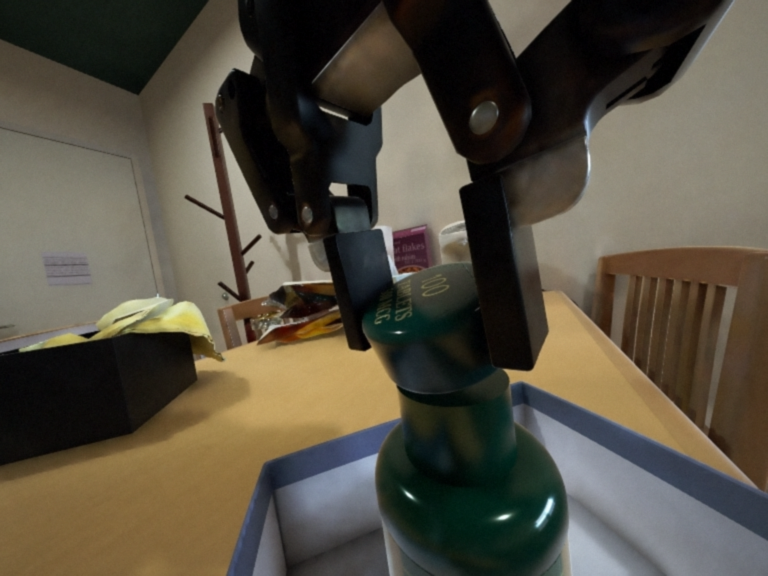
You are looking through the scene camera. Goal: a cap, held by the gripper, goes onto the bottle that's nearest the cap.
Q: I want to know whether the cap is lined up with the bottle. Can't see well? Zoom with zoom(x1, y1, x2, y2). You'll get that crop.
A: zoom(330, 250, 540, 460)
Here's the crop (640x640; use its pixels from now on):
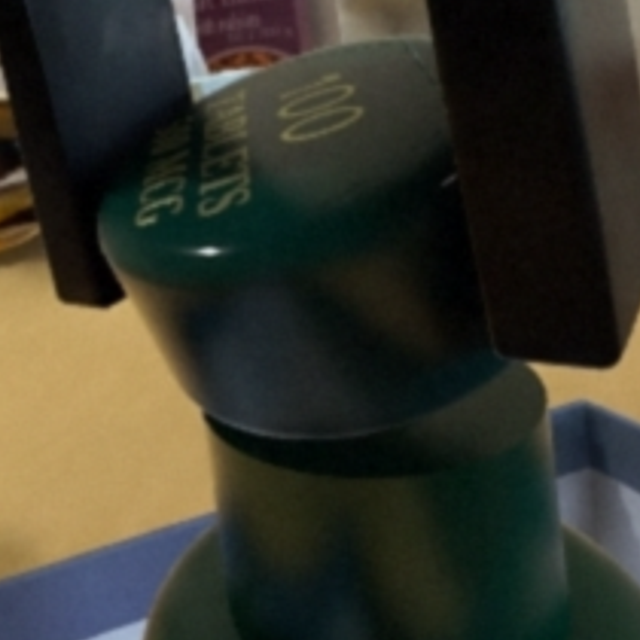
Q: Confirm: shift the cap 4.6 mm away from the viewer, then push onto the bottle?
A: Not yet. That move goes the wrong way. Tilt the cap's top 12.2 degrees to the right and 19.7 degrees away from the viewer, pivoting on its leading end. Move the cap 4.6 mm toward the viewer. Then slide it straight on.
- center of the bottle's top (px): (363,385)
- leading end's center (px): (348,279)
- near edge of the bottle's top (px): (375,479)
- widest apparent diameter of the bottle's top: 347 px
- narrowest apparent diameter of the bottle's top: 154 px
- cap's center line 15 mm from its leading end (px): (297,153)
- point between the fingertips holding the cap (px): (321,294)
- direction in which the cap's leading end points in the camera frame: [0.40, 0.85, 0.34]
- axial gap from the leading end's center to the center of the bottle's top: 8.8 mm
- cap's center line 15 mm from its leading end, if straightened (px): (330,131)
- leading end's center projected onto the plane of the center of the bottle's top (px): (359,365)
